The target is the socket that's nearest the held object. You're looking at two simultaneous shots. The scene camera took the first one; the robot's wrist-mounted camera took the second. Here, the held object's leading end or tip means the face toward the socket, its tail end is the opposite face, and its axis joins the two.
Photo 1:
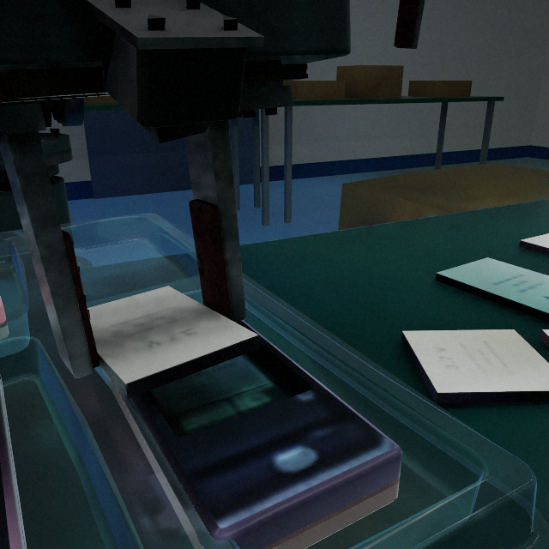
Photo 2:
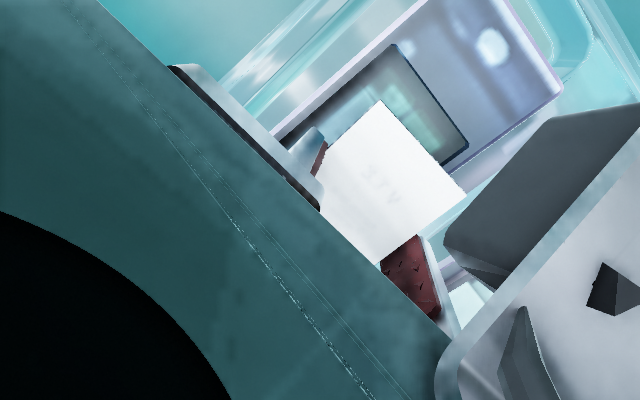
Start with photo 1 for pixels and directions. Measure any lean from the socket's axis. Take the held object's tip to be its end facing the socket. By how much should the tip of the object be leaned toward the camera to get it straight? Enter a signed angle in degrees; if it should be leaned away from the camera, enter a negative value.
-4°
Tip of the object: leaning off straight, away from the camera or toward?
Toward
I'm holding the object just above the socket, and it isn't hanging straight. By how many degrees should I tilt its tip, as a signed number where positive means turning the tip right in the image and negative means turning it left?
-4°
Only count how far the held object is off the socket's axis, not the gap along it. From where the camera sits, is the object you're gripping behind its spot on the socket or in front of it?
Behind
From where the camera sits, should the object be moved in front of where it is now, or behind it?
in front
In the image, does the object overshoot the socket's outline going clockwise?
No.
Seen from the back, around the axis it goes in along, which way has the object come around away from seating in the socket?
Counterclockwise
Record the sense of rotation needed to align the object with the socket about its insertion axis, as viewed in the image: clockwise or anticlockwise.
clockwise
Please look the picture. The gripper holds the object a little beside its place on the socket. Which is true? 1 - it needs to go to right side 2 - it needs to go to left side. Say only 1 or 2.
1
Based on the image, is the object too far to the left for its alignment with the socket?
Yes
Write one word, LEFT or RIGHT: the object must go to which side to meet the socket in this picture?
RIGHT
